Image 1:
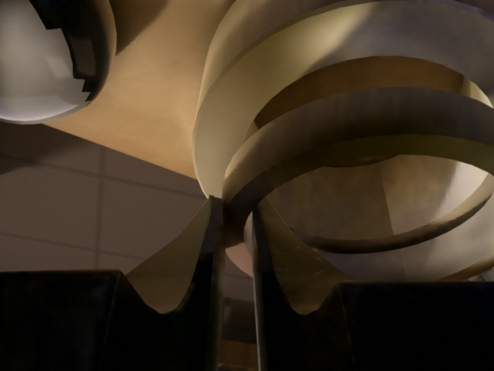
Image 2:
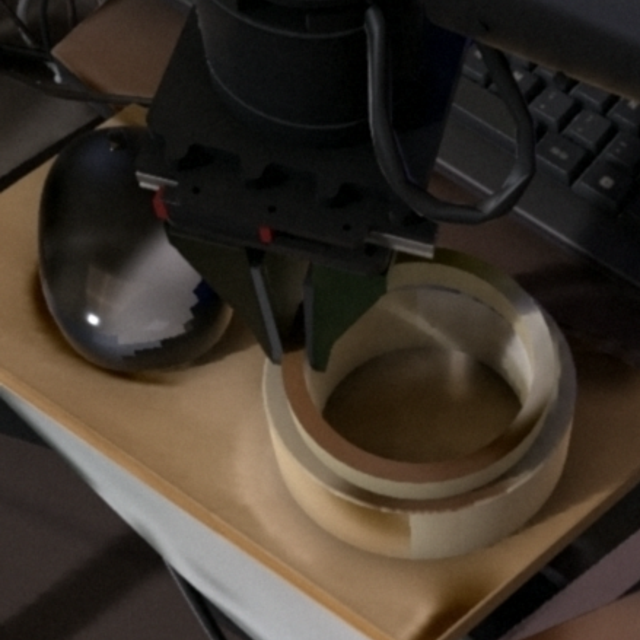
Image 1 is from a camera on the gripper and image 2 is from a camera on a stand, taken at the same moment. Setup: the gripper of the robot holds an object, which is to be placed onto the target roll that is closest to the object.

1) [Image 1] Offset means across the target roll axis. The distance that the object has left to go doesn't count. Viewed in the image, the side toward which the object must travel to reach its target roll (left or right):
Right
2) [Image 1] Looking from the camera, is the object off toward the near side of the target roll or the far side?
Far side
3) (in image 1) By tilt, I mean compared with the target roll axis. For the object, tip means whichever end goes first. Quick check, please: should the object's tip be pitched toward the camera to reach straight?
No
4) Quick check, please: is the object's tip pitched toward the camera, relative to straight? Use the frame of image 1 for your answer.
Yes
